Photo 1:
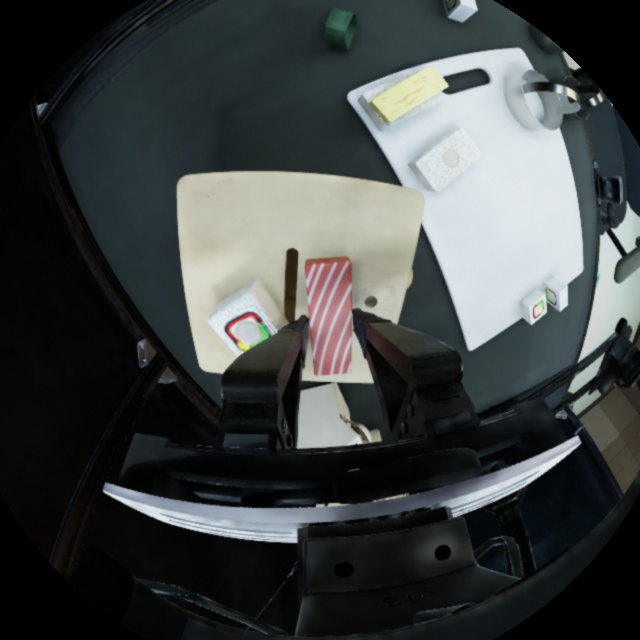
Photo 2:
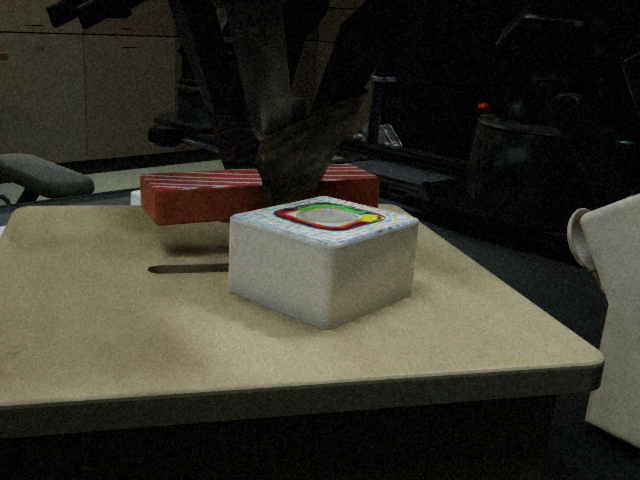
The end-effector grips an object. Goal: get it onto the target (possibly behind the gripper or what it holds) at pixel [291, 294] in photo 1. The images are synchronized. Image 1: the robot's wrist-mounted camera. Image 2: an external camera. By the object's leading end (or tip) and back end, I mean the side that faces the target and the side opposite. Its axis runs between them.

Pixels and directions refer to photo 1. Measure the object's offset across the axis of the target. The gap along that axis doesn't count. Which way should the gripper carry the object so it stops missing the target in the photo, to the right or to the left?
It should carry it to the left.

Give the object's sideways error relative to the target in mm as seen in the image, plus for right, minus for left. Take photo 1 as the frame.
+24.2 mm

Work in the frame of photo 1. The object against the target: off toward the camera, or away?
away

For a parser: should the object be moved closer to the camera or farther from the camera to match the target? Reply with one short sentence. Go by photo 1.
It should be moved closer to the camera.

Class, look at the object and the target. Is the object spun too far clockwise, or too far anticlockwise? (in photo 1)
anticlockwise
